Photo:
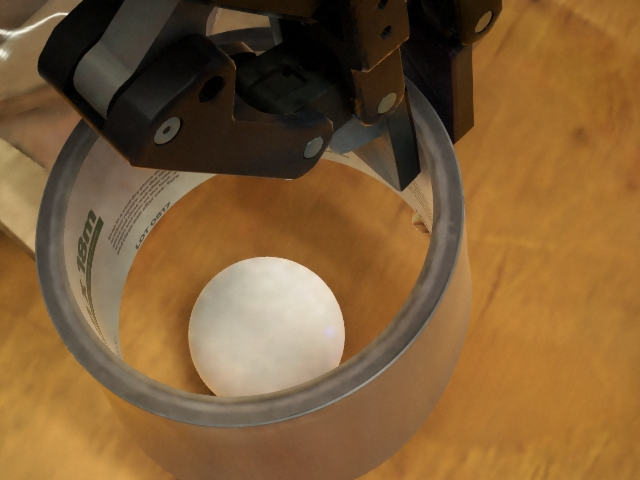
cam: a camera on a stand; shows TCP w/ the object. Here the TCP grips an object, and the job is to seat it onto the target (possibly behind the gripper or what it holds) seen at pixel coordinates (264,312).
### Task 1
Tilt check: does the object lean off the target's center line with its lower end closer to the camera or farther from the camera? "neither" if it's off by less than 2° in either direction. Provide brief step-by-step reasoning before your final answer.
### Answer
Lower end at (276, 307)
30 mm back along its center line: (254, 252)
If it were straight, that would be at (274, 266)
The difference has a component of 15.3 px farther from the camera
At about 4.39 px/mm, that's 15.3 / 4.39 = 3.5 mm
Its top leans asin(3.5 / 30) = 7° that way, so its lower end points closer to the camera
Answer: Closer
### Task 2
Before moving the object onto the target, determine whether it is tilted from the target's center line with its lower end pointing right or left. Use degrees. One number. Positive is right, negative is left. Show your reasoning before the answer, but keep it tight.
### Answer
Lower end at (276, 307)
30 mm back along its center line: (254, 252)
If it were straight, that would be at (274, 266)
The difference has a component of 18.1 px left
At about 4.65 px/mm, that's 18.1 / 4.65 = 3.9 mm
Its top leans asin(3.9 / 30) = 7° that way, so its lower end points right
Answer: 7
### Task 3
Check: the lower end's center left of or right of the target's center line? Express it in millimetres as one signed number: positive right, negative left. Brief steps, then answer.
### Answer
Lower end at (276, 307), target at (264, 312)
Gap along the axis ≈ 21.5 mm
Pushed straight on, it lands at (278, 333)
Its miss has a component of 12.1 px right
Scale that way ≈ 4.11 px/mm
Offset = 12.1 / 4.11 = 2.9 mm
Answer: 2.9
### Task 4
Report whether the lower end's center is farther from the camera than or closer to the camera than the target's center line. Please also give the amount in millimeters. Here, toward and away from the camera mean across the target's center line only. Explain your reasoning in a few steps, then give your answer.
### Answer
Lower end at (276, 307), target at (264, 312)
Gap along the axis ≈ 21.5 mm
Pushed straight on, it lands at (278, 333)
Its miss has a component of 22.5 px closer to the camera
Scale that way ≈ 3.93 px/mm
Offset = 22.5 / 3.93 = 5.7 mm
Answer: Closer, 5.7 mm
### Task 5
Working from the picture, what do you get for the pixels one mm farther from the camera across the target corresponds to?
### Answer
3.9
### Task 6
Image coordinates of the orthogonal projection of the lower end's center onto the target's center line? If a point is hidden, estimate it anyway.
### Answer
(262, 285)
